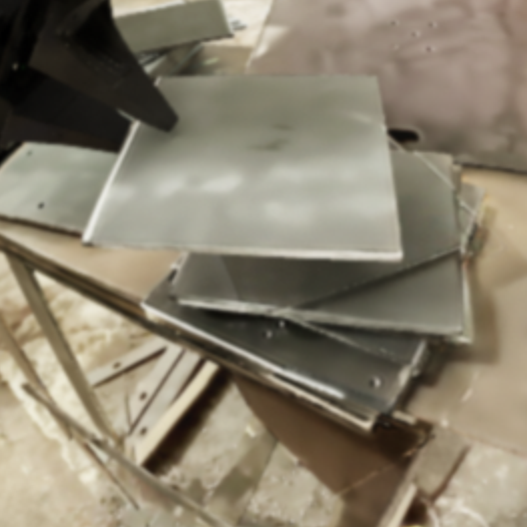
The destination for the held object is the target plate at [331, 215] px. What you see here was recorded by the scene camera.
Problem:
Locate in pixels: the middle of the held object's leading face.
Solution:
[252, 150]

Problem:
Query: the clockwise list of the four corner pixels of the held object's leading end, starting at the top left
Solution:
[153, 83], [376, 82], [401, 262], [82, 247]

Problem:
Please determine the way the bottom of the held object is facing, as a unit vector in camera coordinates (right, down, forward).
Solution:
[0.16, 0.67, 0.73]

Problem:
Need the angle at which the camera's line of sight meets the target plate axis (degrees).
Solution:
50

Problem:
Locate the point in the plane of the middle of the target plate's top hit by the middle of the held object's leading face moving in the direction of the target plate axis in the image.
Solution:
[261, 212]

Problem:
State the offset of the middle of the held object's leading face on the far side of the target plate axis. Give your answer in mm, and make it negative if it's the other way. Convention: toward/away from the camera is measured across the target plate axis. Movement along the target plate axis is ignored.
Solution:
7

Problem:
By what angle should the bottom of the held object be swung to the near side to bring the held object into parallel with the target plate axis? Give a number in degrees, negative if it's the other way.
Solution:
6

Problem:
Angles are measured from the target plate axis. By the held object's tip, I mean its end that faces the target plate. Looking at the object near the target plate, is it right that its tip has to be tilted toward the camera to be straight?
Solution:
Yes

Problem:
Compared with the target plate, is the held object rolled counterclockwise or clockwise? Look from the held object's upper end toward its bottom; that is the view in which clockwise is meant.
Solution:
counterclockwise

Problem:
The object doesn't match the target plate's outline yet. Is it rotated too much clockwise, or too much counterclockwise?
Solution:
It's rotated too much counterclockwise.

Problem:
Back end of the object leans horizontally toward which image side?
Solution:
Right

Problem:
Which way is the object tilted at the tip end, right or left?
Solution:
Left
